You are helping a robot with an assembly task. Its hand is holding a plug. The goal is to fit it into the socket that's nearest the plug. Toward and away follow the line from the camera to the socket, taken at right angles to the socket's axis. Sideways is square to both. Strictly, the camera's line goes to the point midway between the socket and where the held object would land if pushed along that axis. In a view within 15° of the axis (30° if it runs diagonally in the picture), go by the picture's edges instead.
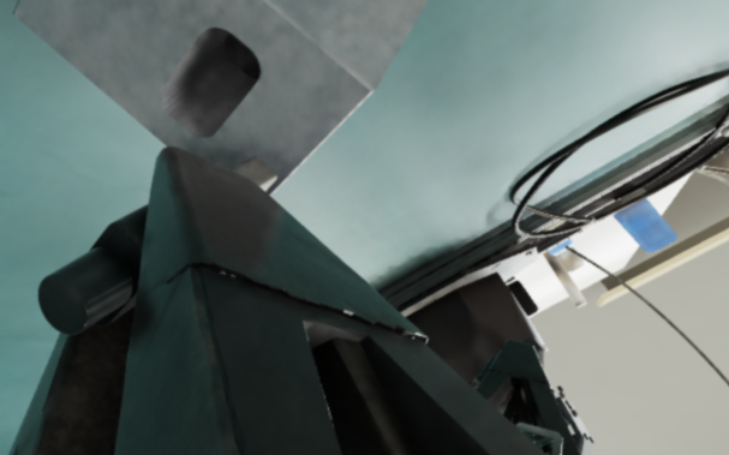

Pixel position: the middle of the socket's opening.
x=208, y=84
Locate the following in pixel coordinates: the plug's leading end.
x=243, y=192
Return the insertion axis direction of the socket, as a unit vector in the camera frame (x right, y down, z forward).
[0.43, -0.46, 0.78]
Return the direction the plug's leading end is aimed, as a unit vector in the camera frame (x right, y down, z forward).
[0.52, -0.24, 0.82]
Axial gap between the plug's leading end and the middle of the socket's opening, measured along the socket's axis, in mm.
3 mm
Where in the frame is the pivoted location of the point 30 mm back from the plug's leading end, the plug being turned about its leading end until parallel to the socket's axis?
x=135, y=335
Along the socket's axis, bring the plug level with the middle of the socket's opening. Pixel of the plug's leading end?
x=251, y=182
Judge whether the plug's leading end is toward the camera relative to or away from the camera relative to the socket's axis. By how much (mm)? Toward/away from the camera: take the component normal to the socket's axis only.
Away, 8 mm
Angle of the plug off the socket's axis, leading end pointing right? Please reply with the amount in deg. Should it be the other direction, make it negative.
13
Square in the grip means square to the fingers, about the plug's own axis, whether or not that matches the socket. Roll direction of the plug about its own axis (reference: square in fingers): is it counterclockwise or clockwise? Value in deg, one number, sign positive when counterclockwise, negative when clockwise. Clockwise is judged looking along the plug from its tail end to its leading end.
1
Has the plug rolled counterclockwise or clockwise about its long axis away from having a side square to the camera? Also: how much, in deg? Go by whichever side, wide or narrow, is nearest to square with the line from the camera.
Counterclockwise, 14°
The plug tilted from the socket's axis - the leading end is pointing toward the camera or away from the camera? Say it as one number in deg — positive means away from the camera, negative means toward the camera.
6
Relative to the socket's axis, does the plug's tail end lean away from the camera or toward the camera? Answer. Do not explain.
Toward
